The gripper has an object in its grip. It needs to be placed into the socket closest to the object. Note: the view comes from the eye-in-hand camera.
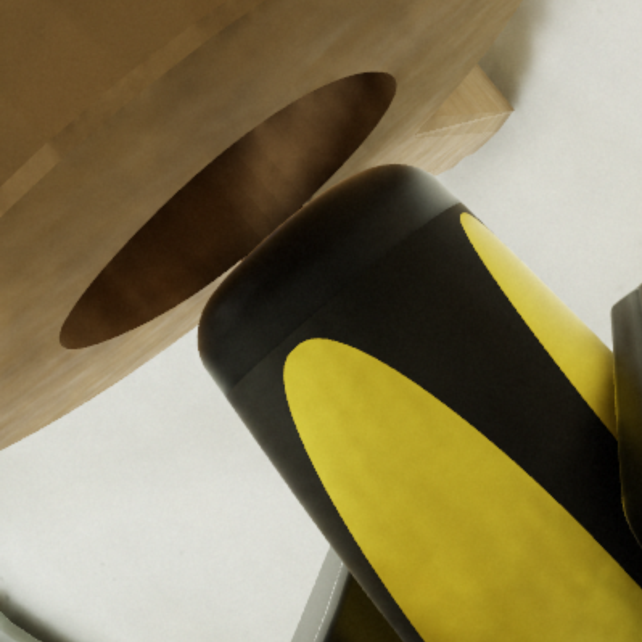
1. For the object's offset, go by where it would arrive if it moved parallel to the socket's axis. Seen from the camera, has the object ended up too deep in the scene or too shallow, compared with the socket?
Too deep
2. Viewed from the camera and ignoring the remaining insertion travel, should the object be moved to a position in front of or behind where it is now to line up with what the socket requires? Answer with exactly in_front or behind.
in_front
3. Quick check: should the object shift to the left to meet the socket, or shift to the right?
It should shift to the left.
